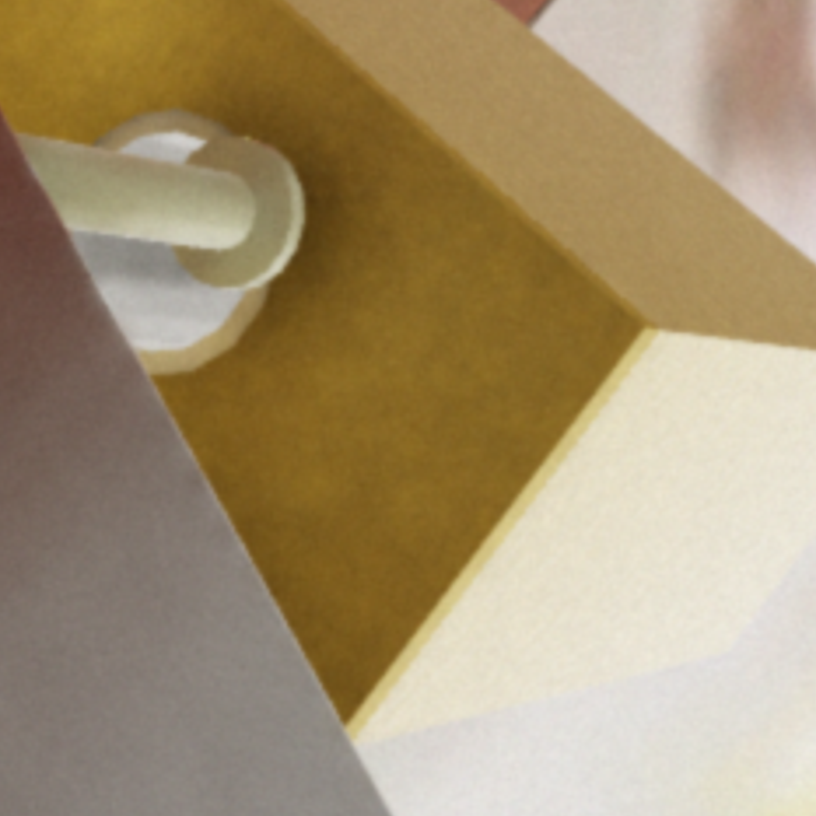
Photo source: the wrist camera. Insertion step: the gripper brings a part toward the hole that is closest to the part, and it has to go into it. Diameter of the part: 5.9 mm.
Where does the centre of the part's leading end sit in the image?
(239, 213)
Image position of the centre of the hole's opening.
(162, 240)
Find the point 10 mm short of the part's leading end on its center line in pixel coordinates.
(99, 190)
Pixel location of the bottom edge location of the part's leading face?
(228, 289)
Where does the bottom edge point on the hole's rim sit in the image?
(145, 350)
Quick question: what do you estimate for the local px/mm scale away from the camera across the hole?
19.9
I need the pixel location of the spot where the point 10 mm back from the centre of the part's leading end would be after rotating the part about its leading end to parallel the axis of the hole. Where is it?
(113, 190)
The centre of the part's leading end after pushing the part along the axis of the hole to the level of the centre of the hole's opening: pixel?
(306, 225)
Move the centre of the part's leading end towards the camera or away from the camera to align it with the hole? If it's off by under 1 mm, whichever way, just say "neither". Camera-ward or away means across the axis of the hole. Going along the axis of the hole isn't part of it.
Away
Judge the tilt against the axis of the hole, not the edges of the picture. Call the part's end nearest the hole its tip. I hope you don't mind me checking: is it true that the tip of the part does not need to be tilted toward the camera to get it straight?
Yes
